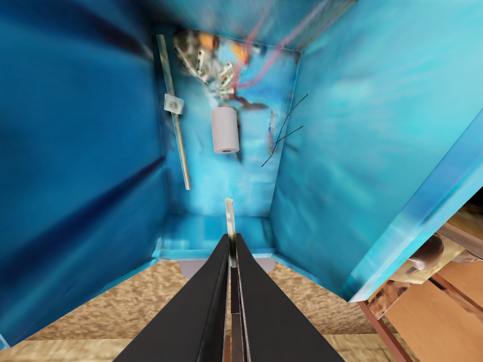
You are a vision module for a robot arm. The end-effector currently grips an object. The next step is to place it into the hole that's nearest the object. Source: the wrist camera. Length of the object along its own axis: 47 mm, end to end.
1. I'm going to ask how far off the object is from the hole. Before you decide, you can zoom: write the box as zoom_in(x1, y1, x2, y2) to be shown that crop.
zoom_in(180, 120, 310, 250)
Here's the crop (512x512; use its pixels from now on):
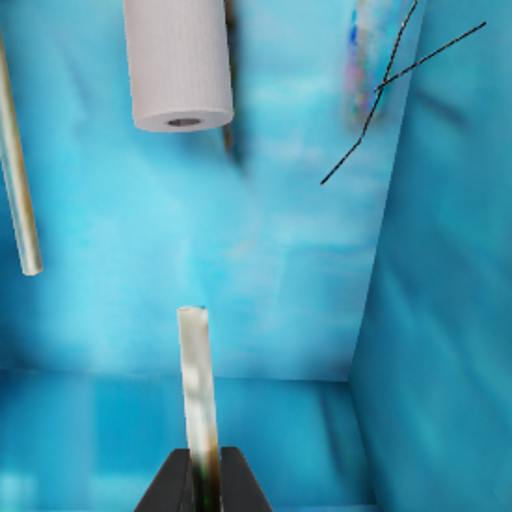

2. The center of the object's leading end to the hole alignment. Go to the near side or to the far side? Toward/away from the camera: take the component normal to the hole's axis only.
far side

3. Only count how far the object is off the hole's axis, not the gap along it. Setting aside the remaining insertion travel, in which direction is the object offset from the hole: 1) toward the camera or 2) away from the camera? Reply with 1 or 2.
1

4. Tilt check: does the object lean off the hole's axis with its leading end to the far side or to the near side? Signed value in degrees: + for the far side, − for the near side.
0

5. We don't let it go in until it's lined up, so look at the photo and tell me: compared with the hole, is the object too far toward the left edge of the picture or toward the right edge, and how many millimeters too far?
Toward the left edge, 2 mm

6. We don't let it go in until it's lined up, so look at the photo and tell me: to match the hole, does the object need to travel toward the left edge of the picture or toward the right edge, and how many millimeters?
Toward the right edge, 2 mm
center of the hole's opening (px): (184, 122)
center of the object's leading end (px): (191, 306)
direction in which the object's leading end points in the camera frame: [-0.08, -1.00, 0.01]
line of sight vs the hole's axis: 78 deg
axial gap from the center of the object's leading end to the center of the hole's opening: 34 mm
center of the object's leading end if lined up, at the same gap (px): (200, 302)
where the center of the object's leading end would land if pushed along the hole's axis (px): (175, 115)
